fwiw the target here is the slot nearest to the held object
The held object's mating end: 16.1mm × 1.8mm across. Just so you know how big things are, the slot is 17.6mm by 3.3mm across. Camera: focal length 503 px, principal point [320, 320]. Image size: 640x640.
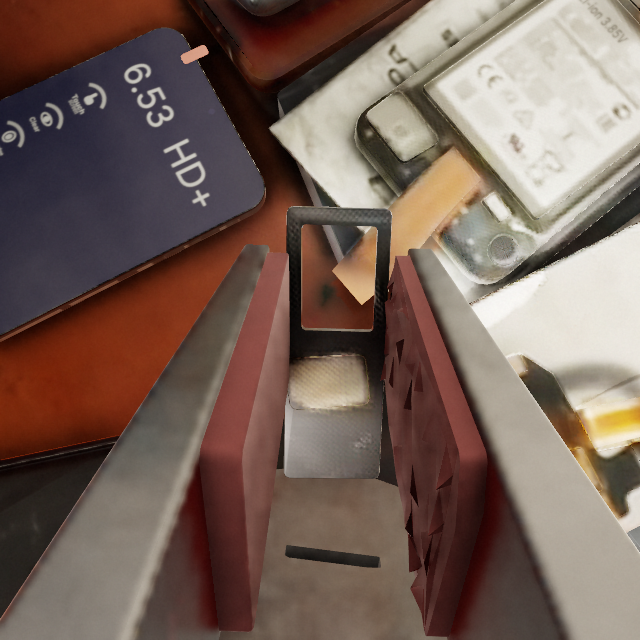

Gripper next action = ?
Tilt the held object's back end 6.2 deg to the right, pivoting on its leading end. Shift the held object 2.3 mm to the right and 3.7 mm further from the camera. Then guide it straight in.
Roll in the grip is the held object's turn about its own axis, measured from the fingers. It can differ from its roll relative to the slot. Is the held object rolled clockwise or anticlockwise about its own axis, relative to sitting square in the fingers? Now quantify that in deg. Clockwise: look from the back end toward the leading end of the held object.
clockwise, 2.2 deg
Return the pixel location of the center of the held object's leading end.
[331, 477]
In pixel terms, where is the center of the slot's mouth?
[332, 556]
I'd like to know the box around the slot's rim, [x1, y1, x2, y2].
[284, 545, 380, 567]
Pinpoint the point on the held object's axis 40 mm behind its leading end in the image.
[336, 238]
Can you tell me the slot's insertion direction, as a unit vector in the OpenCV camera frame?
[-0.12, 0.97, 0.22]
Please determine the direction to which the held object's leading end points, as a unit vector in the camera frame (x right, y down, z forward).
[-0.01, 0.98, 0.22]
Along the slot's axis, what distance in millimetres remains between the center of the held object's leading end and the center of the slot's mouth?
17.8 mm
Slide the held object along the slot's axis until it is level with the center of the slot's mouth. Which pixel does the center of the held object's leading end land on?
[318, 568]
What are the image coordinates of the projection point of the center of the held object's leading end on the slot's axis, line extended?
[345, 469]
